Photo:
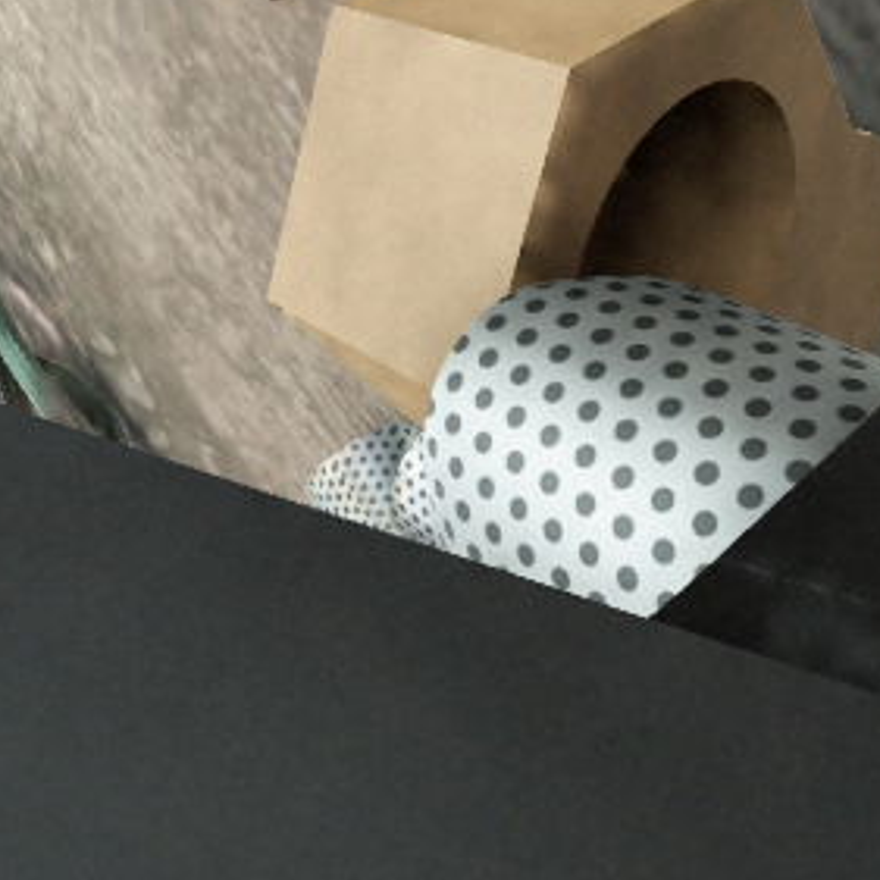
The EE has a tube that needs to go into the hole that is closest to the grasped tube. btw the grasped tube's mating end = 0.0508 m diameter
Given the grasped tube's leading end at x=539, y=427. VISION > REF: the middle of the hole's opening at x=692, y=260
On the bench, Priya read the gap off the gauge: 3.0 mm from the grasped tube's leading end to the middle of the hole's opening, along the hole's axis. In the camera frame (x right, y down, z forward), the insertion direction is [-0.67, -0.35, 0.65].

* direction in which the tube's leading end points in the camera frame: [-0.67, -0.36, 0.65]
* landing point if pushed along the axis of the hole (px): x=523, y=418
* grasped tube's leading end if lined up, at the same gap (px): x=709, y=266

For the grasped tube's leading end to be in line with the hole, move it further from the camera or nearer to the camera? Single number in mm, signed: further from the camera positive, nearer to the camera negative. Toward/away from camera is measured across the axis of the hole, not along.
22.6

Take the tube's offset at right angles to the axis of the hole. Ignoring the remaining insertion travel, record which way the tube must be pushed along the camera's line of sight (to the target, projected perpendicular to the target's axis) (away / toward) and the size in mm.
Away, 22.6 mm

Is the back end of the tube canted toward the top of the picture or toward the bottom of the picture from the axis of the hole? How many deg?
down, 1°
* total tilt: 1°
